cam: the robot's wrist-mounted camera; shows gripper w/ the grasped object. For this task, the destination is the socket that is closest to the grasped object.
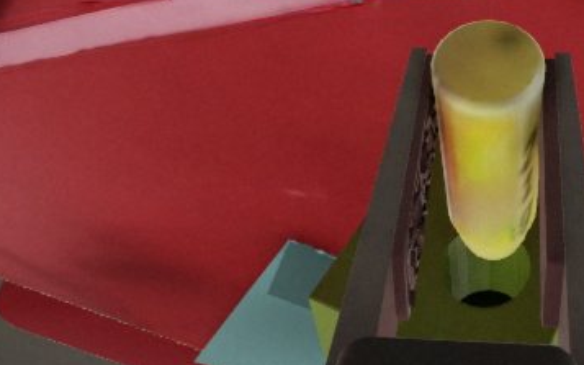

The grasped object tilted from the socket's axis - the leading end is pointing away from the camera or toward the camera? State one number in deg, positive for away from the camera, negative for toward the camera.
11.3

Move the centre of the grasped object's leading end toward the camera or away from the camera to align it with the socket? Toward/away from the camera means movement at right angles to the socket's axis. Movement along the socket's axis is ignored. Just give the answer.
away

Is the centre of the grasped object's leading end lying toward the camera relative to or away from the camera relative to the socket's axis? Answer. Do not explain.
toward
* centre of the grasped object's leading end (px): (493, 230)
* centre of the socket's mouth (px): (485, 265)
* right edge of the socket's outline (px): (530, 263)
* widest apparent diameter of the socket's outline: 90 px
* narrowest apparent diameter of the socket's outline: 80 px
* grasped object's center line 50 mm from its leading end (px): (490, 140)
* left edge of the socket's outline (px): (440, 267)
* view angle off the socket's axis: 33.5°
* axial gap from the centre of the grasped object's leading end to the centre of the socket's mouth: 24 mm
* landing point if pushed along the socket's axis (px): (494, 278)
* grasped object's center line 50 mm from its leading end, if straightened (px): (490, 108)
